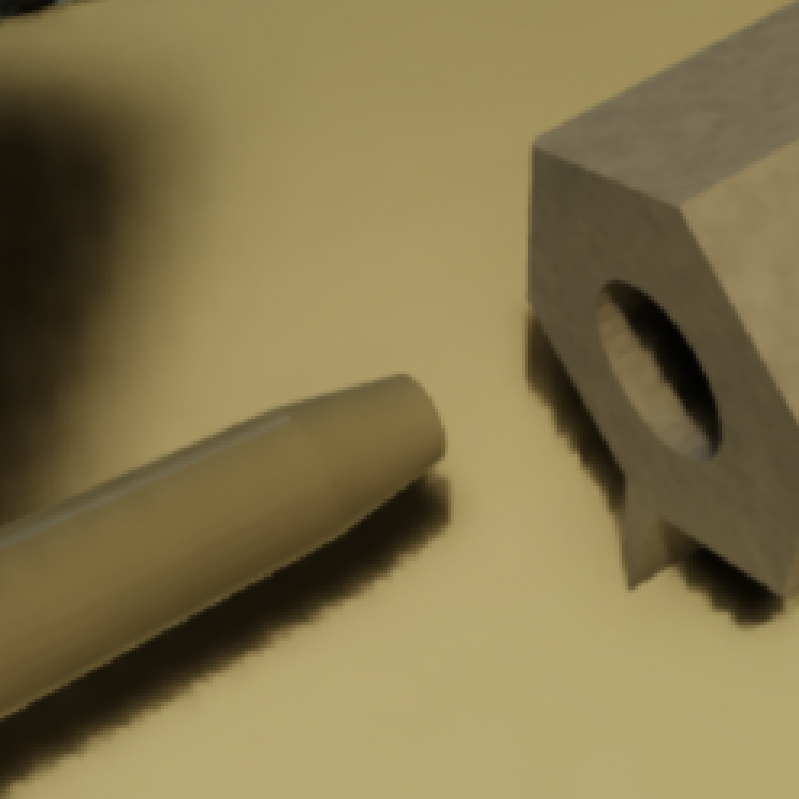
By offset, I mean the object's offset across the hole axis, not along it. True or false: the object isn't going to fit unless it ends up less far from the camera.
True
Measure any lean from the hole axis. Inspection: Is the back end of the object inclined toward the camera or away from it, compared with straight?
The back end is inclined 4° toward the camera.
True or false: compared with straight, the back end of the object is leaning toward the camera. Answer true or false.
true
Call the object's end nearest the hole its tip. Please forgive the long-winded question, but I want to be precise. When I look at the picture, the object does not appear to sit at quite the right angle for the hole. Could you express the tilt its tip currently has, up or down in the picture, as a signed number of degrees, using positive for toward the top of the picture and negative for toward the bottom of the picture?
-3°
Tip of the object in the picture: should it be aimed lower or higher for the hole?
higher
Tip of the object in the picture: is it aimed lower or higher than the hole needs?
lower
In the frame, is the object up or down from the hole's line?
It's up from the line in the frame.
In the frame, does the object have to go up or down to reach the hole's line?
It has to go down in the frame.
